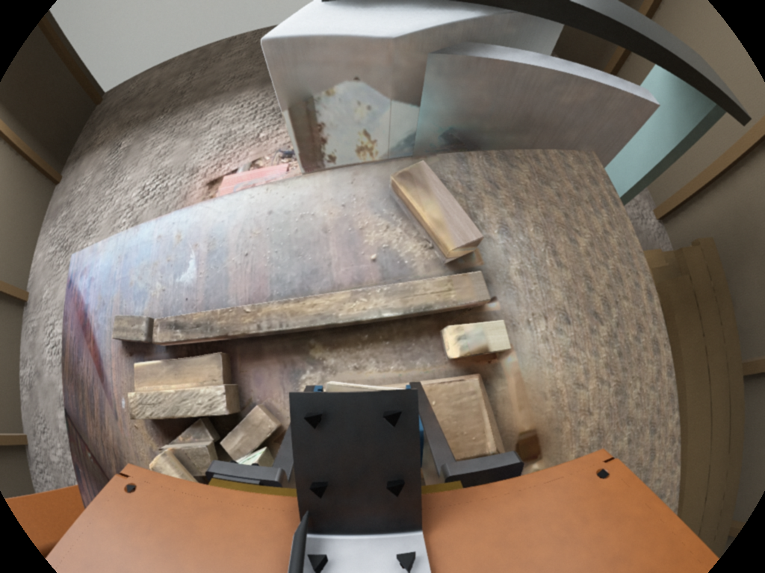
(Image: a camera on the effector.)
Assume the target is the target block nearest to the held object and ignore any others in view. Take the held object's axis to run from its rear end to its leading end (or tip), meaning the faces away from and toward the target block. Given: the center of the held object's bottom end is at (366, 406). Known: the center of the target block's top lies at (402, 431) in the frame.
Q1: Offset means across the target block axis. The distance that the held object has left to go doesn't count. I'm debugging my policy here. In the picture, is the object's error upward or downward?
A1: Upward

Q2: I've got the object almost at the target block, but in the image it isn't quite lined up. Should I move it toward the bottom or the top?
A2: bottom

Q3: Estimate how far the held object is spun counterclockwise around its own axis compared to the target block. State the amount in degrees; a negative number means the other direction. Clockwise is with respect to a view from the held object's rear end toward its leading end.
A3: -10.9

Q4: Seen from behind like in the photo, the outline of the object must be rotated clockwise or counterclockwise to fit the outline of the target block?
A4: counterclockwise

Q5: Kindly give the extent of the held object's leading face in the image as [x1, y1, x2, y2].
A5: [326, 381, 406, 429]

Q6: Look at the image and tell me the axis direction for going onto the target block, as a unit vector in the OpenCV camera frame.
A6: [-0.02, 0.29, 0.96]

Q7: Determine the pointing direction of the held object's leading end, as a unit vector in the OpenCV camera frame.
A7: [-0.03, 0.28, 0.96]

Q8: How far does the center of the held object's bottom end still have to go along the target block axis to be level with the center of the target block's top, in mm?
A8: Can't tell exactly when looking along the axis: probably 9 to 30 mm. A look from the side would settle it.

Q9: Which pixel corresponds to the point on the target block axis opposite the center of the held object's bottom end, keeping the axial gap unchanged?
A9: (405, 436)
